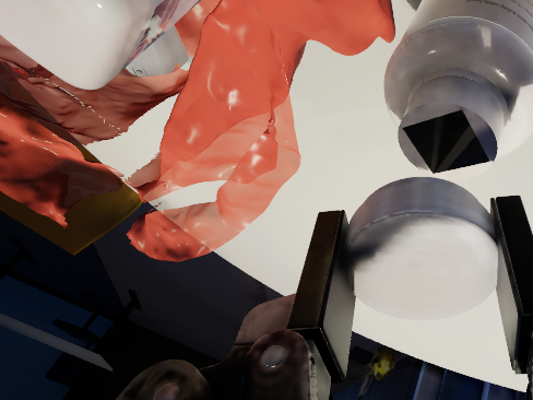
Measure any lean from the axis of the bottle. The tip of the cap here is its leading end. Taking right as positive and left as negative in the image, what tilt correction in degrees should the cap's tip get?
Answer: 12°
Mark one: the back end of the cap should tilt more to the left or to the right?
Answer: left
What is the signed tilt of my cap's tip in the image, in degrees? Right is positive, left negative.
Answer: -12°
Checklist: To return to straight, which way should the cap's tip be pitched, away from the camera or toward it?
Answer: The tip should be pitched 16° toward the camera.
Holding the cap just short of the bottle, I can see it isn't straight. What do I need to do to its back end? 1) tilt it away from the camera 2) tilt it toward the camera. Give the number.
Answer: 1
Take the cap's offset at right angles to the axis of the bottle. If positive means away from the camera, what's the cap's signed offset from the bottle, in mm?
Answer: +2.2 mm
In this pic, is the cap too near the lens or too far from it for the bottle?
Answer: Too far
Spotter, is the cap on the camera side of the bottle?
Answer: No
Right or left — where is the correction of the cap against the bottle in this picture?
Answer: Left
